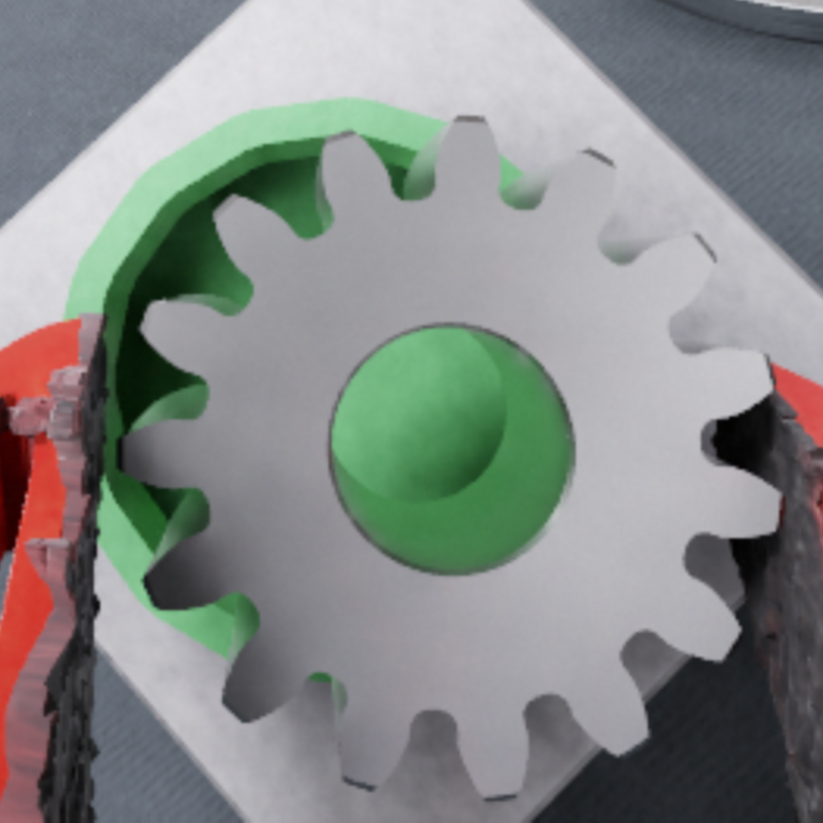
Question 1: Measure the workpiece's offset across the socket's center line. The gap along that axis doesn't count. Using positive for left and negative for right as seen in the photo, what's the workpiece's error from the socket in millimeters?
-6.3 mm

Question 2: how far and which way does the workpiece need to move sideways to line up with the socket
6.3 mm left

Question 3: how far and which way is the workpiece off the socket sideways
6.3 mm right

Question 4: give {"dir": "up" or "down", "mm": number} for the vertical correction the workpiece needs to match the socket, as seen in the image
{"dir": "up", "mm": 1.7}

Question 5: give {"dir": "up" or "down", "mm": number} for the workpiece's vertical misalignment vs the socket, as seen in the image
{"dir": "down", "mm": 1.7}

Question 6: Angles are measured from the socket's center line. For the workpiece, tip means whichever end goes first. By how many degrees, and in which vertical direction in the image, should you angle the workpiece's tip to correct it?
2° down

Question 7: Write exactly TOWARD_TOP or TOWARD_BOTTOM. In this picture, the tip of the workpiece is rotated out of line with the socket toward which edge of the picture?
TOWARD_TOP

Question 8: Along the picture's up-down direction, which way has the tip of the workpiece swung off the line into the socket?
Upward
